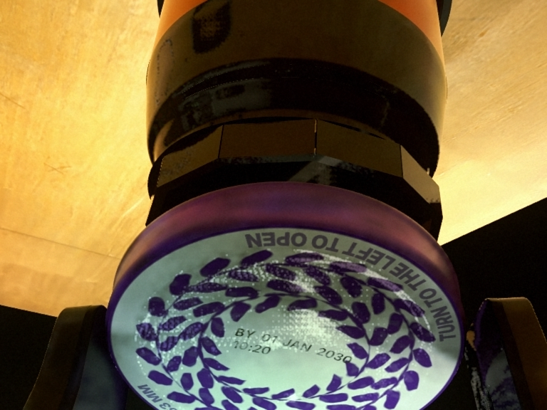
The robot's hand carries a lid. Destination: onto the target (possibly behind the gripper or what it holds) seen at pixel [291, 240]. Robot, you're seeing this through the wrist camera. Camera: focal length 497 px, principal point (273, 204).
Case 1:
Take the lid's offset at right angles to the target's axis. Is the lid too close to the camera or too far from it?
Too far

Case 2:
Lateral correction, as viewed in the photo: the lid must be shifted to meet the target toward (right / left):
Right

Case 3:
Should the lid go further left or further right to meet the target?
right

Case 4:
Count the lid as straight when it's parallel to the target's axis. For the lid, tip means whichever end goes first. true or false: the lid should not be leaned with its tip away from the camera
true

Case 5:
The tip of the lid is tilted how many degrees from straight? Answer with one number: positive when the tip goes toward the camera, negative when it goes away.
-22°

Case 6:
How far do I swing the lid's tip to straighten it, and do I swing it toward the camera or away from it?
22°, toward the camera

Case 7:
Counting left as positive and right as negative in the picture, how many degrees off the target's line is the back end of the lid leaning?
-2°

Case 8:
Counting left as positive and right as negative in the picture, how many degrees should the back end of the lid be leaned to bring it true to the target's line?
2°

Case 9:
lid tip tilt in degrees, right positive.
-2
